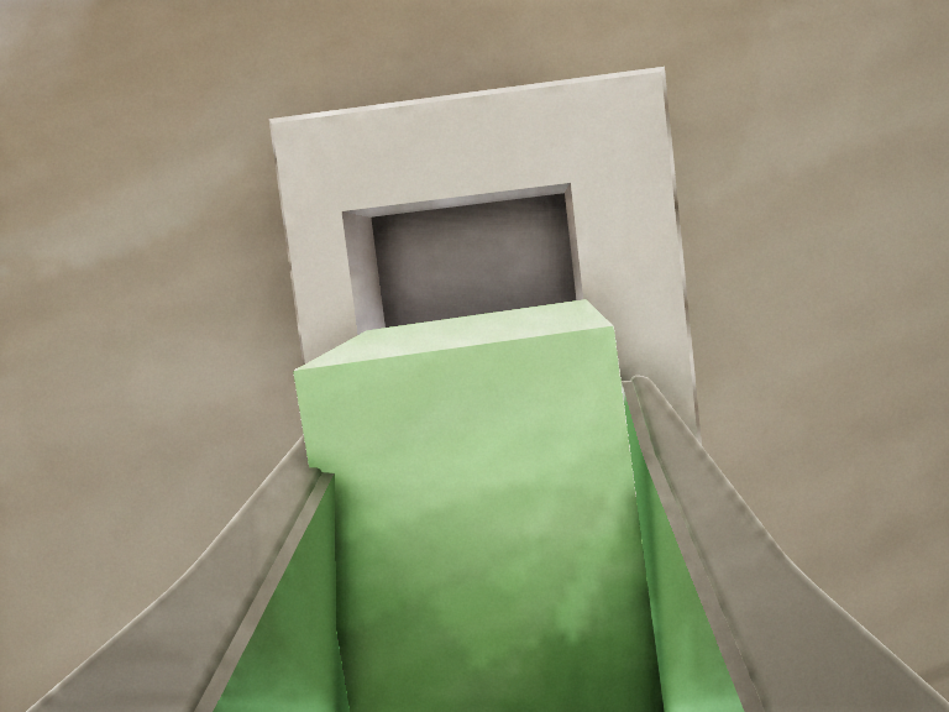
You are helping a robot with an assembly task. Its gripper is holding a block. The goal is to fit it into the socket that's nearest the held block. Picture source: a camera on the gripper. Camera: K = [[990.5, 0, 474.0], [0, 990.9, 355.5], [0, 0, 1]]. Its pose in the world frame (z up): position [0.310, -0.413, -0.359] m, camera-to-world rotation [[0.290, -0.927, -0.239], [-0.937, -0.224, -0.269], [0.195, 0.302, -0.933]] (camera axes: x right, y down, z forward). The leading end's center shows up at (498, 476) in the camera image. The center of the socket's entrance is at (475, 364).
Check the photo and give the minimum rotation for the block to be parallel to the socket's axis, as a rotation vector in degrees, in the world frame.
[0, 0, 0]

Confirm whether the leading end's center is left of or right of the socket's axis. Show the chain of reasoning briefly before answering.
Leading end at (498, 476), socket at (475, 364)
Gap along the axis ≈ 3.5 mm
Pushed straight in, it lands at (499, 469)
Its miss has a component of 24.7 px right
Scale that way ≈ 8.26 px/mm
Offset = 24.7 / 8.26 = 3.0 mm
Answer: Right

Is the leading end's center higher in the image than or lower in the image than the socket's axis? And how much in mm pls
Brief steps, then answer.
Leading end at (498, 476), socket at (475, 364)
Gap along the axis ≈ 3.5 mm
Pushed straight in, it lands at (499, 469)
Its miss has a component of 105.4 px down in the image
Scale that way ≈ 8.17 px/mm
Offset = 105.4 / 8.17 = 12.9 mm
Answer: Lower, 12.9 mm

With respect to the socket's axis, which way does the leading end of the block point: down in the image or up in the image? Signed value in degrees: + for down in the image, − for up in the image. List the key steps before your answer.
Leading end at (498, 476)
30 mm back along its center line: (489, 555)
If it were straight, that would be at (487, 553)
The difference has a component of 2.0 px down in the image
At about 11.06 px/mm, that's 2.0 / 11.06 = 0.2 mm
Its tail end leans asin(0.2 / 30) = 0° that way
Answer: 0

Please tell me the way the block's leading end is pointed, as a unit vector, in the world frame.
[-0.12, -0.29, -0.95]

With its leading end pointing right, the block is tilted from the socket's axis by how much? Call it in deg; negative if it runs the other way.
0

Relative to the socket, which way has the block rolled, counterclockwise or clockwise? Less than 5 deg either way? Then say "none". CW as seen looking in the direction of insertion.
none

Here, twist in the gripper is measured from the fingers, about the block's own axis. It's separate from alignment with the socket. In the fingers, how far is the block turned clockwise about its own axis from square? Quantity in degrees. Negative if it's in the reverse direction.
-6

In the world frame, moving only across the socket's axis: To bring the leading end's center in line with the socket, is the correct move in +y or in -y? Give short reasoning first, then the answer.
Move right ≈ -3.0 mm, along [0.30, -0.92, 0.25]
Move down in the image ≈ -12.9 mm, along [-0.95, -0.25, 0.20]
y: -3.0 × -0.92 + -12.9 × -0.25 = 6.0 mm
Answer: +y

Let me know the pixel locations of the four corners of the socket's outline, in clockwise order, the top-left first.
(341, 211), (570, 182), (606, 514), (384, 536)

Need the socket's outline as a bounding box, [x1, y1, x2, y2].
[341, 182, 606, 536]

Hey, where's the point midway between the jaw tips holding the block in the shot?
(487, 402)

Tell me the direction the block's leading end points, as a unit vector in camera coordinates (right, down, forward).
[0.05, -0.11, 0.99]

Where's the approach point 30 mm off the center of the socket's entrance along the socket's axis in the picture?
(456, 402)
